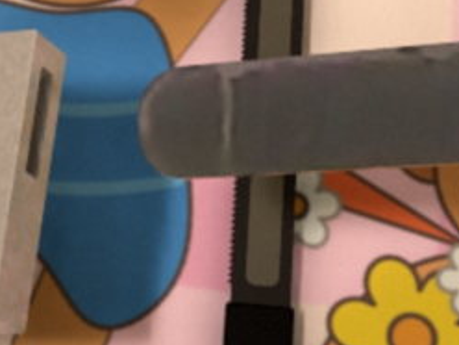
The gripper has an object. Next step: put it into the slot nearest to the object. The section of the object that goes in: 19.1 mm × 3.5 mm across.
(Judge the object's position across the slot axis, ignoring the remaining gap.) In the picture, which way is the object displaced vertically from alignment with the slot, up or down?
Down

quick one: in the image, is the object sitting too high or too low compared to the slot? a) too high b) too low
b

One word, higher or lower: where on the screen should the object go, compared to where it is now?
higher

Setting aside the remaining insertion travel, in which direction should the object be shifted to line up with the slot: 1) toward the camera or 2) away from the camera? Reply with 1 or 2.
1

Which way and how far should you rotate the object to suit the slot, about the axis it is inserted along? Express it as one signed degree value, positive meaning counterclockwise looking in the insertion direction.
-15°

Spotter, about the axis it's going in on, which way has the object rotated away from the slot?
Counterclockwise
